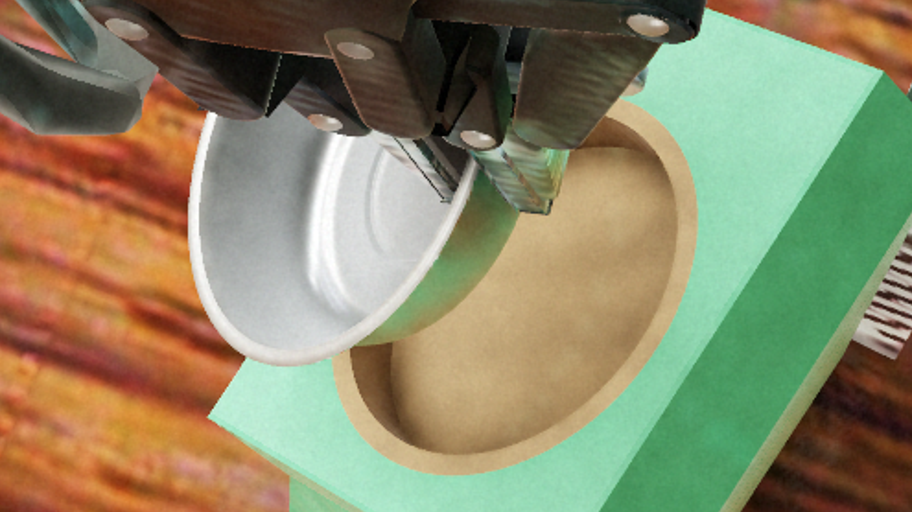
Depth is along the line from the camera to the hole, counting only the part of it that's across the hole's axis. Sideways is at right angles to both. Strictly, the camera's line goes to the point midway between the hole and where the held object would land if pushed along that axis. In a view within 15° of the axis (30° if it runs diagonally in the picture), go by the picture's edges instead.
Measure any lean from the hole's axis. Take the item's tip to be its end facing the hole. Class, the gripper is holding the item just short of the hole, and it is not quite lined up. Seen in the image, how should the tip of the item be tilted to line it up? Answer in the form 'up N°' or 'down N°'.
down 15°
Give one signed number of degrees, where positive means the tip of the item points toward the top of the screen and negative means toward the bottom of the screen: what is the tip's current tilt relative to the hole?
15
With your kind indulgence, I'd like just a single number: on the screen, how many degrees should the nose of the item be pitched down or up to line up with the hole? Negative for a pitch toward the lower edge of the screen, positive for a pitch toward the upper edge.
-15°
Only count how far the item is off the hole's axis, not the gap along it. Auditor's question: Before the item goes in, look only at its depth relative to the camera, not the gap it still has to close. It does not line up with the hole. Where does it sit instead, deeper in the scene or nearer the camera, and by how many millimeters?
Nearer the camera, 1.2 mm
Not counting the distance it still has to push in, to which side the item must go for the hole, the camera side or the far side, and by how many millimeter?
To the far side, 1.2 mm.
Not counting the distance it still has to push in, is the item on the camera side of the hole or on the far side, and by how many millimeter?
On the camera side, 1.2 mm.
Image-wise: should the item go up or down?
Down
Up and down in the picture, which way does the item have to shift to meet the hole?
Down
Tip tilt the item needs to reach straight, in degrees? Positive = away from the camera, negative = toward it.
+4°
